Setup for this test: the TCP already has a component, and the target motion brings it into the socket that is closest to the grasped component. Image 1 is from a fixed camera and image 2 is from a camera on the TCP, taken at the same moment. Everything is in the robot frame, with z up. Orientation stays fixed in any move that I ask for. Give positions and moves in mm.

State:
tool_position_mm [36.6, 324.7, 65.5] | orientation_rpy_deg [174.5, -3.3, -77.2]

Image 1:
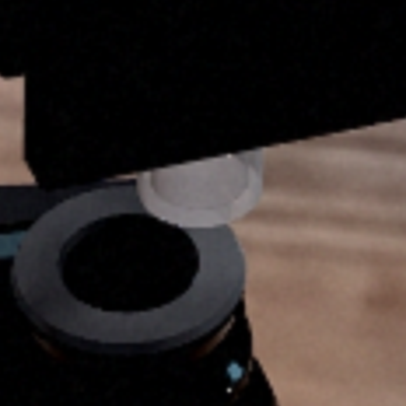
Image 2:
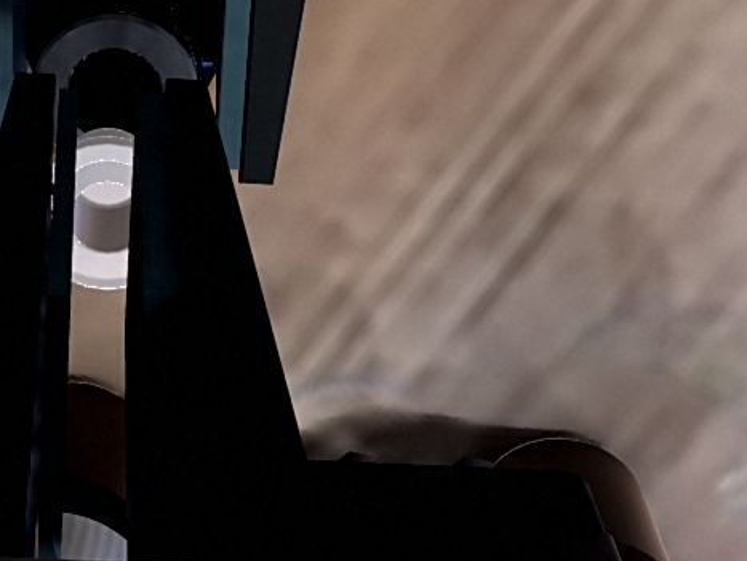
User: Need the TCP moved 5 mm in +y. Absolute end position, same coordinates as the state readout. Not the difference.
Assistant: [36.6, 329.7, 65.5]
